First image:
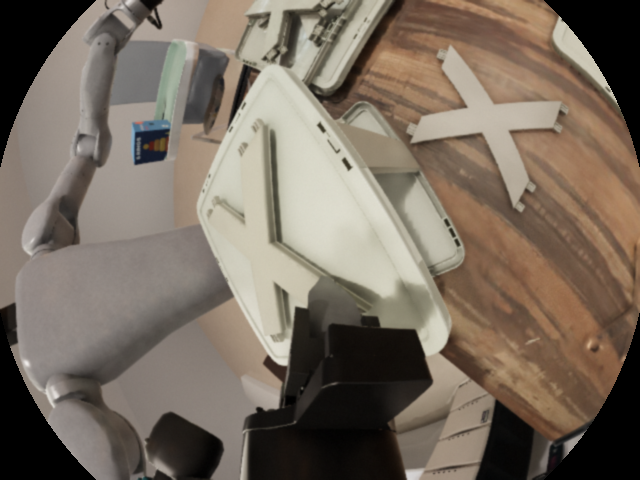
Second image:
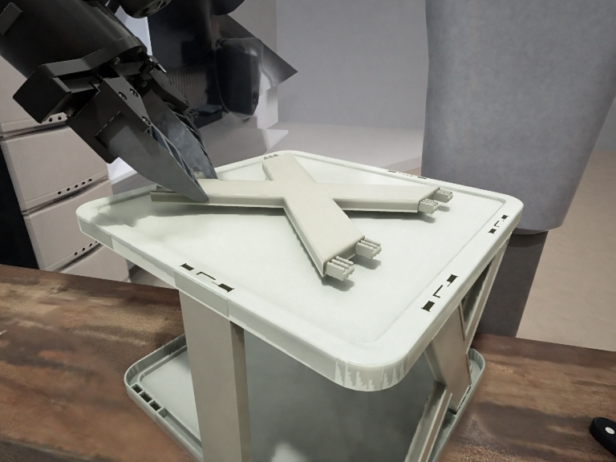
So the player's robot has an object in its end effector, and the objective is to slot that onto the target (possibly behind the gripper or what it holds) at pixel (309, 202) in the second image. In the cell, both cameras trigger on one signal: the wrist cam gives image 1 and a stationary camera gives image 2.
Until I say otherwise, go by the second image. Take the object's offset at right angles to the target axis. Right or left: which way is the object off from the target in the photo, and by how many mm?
Left, 7 mm
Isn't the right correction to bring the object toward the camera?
No
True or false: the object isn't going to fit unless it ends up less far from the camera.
False
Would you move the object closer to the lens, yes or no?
No
